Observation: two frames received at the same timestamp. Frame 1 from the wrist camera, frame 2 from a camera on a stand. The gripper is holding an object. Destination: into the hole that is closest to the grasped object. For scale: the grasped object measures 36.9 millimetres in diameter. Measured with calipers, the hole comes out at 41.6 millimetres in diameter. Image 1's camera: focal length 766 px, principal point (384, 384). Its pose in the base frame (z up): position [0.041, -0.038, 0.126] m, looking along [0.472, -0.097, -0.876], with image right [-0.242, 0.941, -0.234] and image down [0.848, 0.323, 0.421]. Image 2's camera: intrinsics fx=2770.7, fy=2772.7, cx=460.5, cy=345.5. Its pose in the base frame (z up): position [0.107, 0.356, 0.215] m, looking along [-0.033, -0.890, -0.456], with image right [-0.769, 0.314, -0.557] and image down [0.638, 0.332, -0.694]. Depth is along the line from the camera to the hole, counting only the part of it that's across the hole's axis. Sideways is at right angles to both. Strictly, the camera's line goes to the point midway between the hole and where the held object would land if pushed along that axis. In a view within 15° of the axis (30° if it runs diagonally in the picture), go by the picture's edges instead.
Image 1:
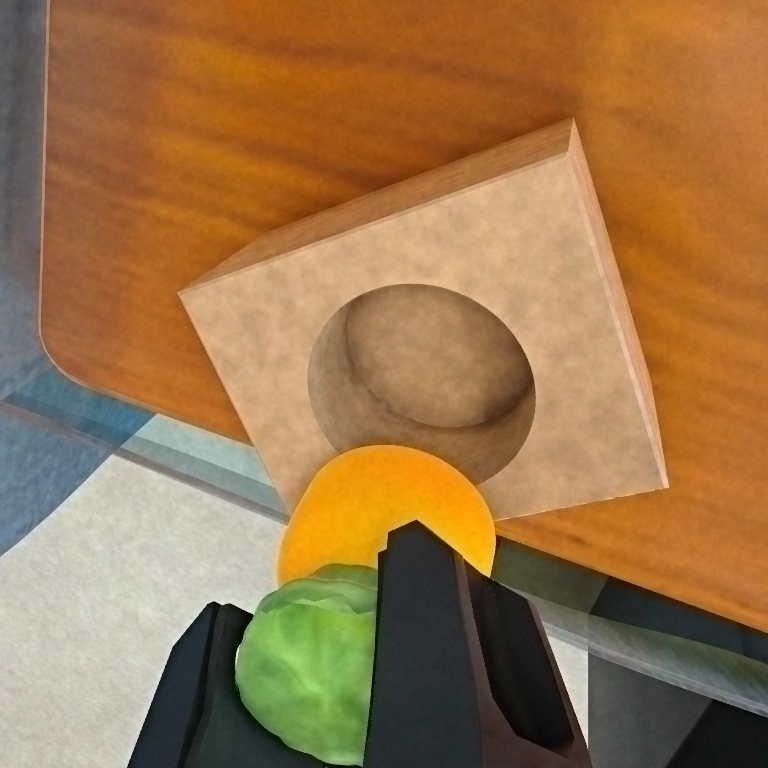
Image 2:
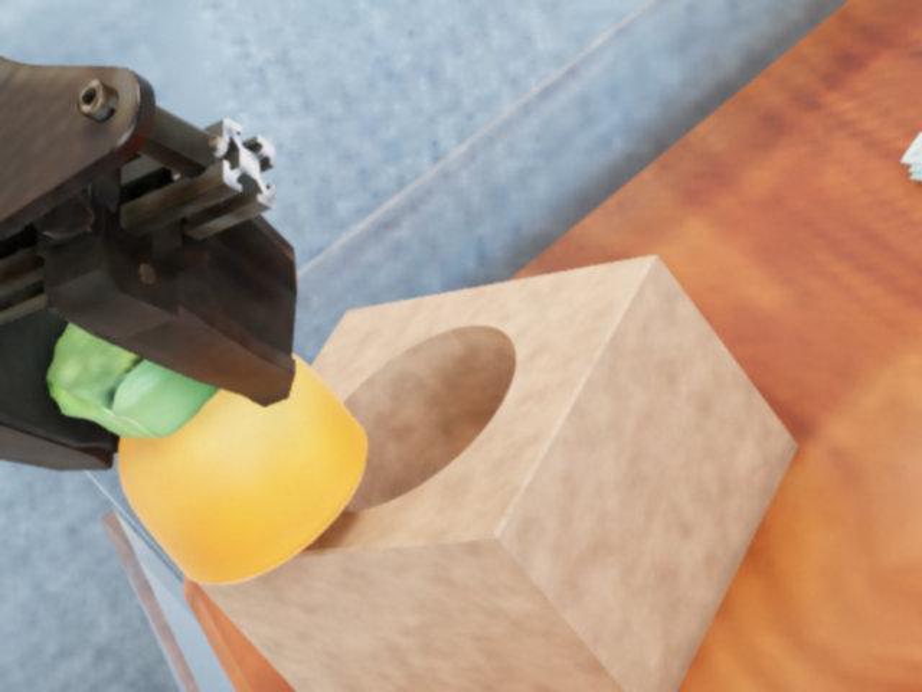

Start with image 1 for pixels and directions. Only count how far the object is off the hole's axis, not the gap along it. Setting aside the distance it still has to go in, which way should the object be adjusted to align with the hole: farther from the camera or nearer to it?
Nearer
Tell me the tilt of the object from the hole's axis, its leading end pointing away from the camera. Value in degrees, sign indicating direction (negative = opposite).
1
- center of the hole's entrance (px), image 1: (417, 395)
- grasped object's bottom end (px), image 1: (398, 527)
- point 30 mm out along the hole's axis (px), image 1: (377, 484)
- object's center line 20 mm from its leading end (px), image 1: (372, 595)
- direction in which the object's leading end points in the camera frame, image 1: [0.23, -0.40, 0.89]
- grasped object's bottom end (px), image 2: (277, 505)
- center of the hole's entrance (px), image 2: (409, 416)
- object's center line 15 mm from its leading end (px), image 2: (224, 441)
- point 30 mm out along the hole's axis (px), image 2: (302, 287)
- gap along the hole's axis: 5.1 mm
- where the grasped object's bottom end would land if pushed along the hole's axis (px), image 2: (296, 526)
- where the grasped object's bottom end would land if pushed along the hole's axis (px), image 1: (404, 512)
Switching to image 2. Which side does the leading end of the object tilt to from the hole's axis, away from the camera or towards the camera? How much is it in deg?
0°
